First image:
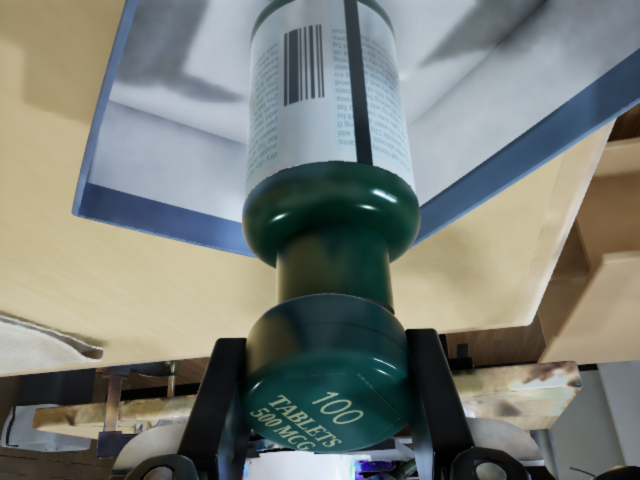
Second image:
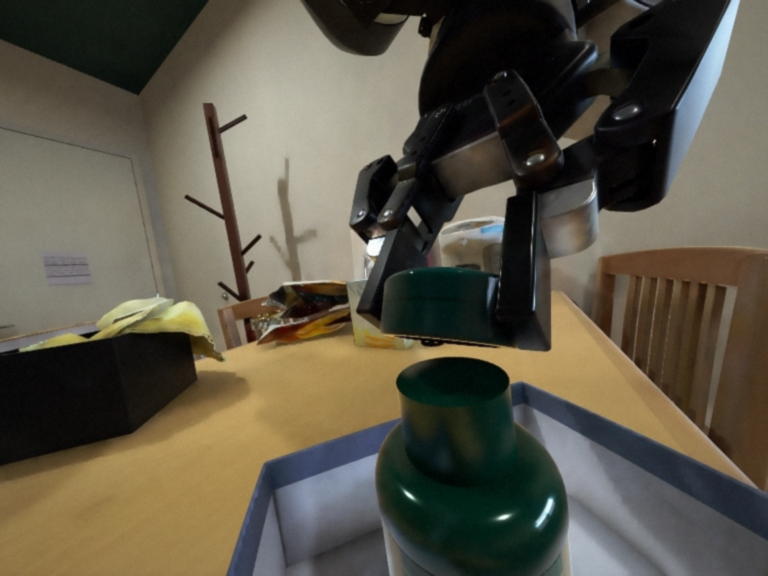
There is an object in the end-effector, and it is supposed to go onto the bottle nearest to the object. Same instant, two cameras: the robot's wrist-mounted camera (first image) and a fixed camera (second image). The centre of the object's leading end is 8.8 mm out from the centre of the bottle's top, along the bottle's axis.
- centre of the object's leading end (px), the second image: (444, 341)
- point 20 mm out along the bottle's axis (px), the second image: (440, 308)
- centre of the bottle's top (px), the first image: (335, 317)
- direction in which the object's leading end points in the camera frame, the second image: [-0.11, 0.97, -0.22]
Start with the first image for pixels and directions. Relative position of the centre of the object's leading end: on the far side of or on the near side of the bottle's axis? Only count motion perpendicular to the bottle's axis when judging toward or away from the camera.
near side
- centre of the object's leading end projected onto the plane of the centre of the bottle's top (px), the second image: (447, 369)
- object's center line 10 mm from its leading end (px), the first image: (327, 382)
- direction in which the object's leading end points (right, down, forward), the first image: [-0.01, -0.64, 0.76]
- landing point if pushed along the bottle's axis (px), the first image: (325, 313)
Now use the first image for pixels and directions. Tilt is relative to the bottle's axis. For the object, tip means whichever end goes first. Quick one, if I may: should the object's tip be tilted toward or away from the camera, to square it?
Toward
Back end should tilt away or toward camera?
away
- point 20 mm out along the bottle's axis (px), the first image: (338, 396)
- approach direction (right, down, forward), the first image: [-0.03, -0.88, 0.47]
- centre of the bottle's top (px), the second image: (449, 376)
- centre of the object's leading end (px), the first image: (326, 347)
